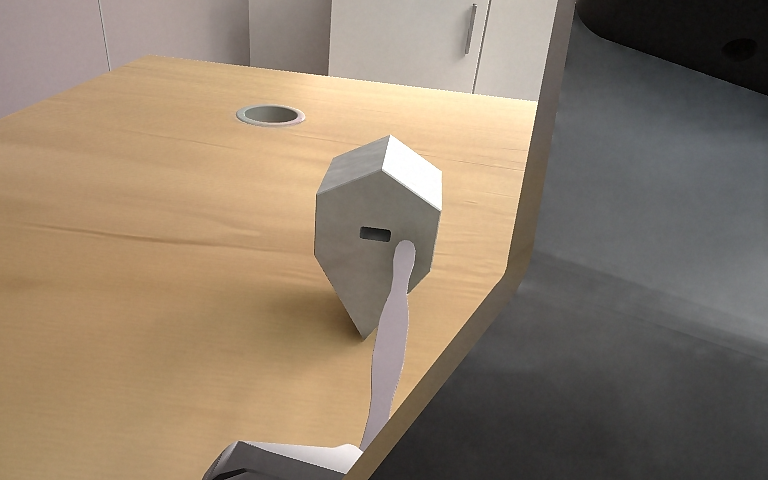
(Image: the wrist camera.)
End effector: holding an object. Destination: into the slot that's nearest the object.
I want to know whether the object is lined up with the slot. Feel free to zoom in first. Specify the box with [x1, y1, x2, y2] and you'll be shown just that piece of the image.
[330, 150, 470, 290]
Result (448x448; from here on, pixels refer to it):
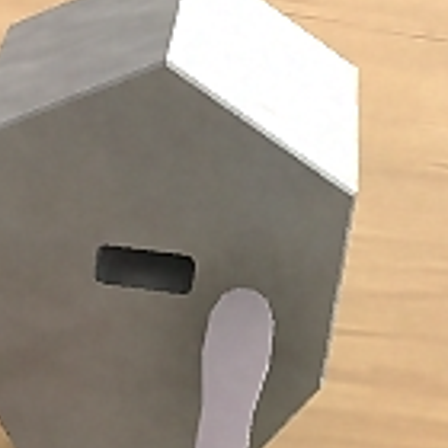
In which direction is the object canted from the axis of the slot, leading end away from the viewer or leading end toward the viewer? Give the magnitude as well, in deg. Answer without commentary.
toward, 2°
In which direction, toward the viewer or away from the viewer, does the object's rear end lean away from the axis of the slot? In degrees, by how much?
away, 2°
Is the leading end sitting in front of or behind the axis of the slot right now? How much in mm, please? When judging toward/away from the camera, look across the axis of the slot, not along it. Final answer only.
in front, 3.2 mm
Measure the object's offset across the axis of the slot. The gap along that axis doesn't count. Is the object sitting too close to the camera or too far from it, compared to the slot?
Too close
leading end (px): (246, 290)
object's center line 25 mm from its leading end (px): (227, 407)
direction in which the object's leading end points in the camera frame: [0.12, -0.52, 0.84]
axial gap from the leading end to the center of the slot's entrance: 6.4 mm
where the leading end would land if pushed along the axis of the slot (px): (248, 264)
